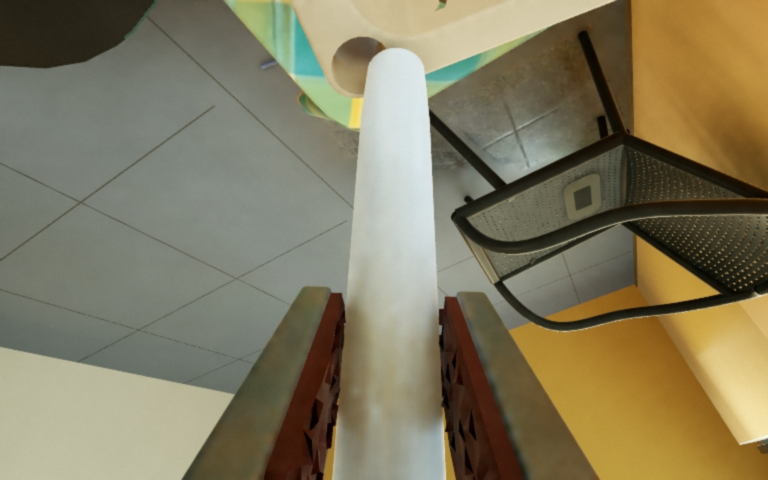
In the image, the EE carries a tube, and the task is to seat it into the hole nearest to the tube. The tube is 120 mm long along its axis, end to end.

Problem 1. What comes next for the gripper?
Tilt the tube's back end 14° to the right and 5° nearer to the camera, pivoting on its leading end. Shift the tube 8.4 mm to the left and 2.5 mm nearer to the camera. Then push it straight in.

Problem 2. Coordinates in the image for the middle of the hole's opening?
[361, 66]

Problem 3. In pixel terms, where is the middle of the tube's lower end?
[395, 72]

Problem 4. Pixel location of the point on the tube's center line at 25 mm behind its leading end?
[394, 143]

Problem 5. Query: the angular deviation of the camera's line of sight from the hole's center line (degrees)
30

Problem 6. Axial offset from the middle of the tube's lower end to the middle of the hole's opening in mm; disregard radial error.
4.1 mm

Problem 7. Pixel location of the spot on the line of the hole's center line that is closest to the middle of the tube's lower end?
[363, 75]

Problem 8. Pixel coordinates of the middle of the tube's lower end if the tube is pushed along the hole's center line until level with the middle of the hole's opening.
[392, 64]
